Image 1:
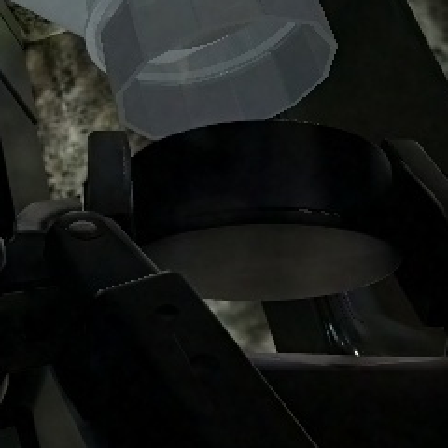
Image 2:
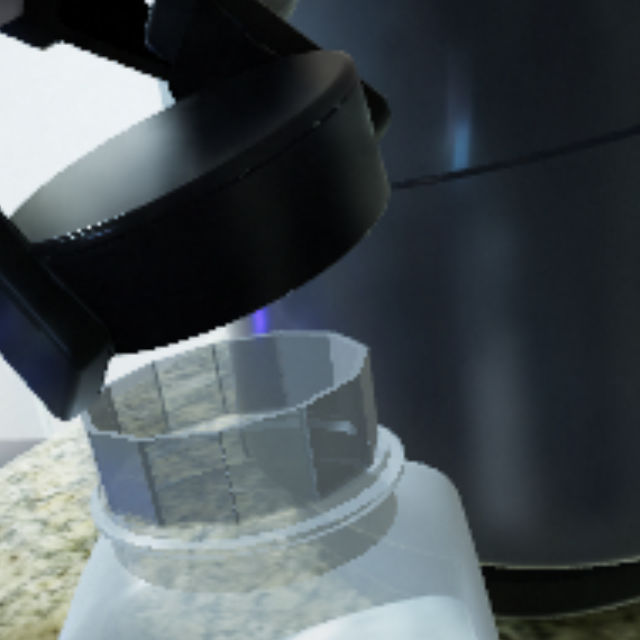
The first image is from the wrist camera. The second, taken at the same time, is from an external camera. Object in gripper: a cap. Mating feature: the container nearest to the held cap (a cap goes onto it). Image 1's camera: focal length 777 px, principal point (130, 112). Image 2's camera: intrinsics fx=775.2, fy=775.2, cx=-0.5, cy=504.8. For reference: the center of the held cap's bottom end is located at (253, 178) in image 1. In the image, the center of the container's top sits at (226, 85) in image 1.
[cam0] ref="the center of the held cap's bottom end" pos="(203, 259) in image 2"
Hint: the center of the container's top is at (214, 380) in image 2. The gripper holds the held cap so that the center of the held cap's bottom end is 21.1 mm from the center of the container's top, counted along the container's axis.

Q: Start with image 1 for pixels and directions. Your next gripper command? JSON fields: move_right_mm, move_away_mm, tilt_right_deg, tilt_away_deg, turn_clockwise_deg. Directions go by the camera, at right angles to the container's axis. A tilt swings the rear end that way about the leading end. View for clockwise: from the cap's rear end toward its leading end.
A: {"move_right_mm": 0.8, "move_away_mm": -3.0, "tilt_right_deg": 14, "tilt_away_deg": 2, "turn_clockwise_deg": 0}
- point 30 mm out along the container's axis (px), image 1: (269, 212)
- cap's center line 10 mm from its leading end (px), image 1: (256, 224)
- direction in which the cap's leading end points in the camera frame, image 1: [0.02, -0.89, 0.46]
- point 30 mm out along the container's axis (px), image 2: (179, 205)
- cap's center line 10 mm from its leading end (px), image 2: (181, 202)
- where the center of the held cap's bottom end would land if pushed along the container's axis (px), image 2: (227, 381)
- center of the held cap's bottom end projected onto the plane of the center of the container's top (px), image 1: (224, 92)
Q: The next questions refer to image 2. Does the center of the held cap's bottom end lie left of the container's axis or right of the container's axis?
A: right
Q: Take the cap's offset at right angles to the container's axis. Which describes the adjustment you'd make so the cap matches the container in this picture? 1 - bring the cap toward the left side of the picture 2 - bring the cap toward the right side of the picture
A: 1
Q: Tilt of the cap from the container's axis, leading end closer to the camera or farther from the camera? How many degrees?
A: 10° farther
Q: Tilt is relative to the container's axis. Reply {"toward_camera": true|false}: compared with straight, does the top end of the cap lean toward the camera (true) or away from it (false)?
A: {"toward_camera": true}
